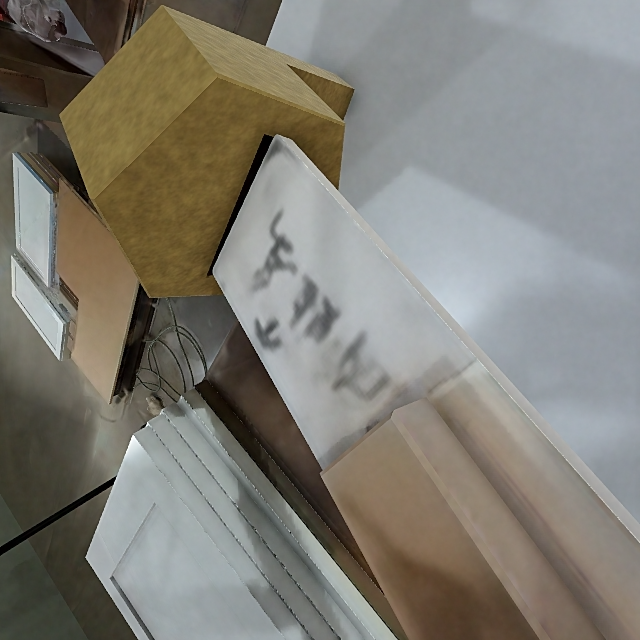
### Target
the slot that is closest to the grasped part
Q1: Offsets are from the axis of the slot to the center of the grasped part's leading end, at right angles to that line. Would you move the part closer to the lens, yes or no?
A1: No
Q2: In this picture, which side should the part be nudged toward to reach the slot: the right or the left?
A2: It should be nudged toward the left.
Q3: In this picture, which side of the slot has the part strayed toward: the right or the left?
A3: It has strayed toward the right.
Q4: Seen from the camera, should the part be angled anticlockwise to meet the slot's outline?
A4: Yes
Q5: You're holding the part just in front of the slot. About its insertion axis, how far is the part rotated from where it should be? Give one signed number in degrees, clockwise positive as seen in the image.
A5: +3°
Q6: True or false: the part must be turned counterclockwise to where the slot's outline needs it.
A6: True
